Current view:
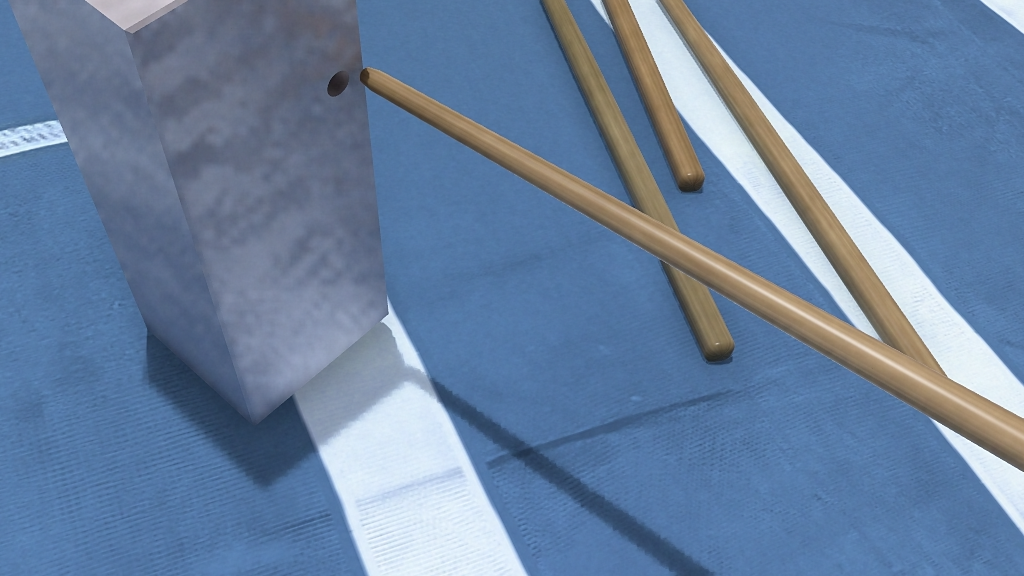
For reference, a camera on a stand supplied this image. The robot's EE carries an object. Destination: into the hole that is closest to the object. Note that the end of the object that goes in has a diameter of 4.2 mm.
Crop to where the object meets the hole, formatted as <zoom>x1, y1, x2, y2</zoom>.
<zoom>280, 10, 480, 210</zoom>
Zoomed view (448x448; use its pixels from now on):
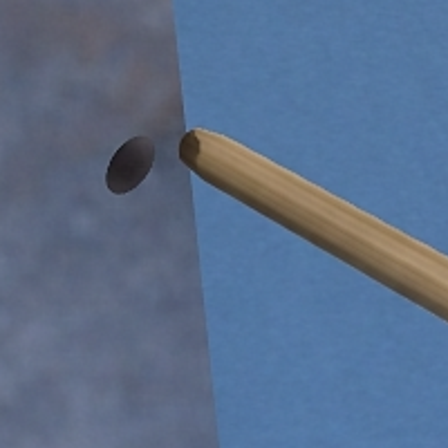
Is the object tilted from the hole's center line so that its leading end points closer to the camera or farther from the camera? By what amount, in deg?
Closer, 1.1°
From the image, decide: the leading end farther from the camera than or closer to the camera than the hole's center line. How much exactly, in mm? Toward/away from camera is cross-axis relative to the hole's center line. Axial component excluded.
Farther, 2.7 mm
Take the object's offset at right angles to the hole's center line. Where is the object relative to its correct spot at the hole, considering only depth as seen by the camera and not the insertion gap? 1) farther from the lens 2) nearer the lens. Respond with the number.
1
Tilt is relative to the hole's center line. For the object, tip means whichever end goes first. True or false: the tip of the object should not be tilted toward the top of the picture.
False
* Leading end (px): (186, 142)
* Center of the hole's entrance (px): (130, 165)
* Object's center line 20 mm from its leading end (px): (384, 254)
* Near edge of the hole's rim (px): (114, 154)
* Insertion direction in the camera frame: [-0.74, -0.56, 0.37]
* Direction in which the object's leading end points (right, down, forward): [-0.79, -0.49, 0.36]
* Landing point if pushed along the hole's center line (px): (175, 135)
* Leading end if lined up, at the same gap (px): (141, 172)
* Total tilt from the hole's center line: 4.8°
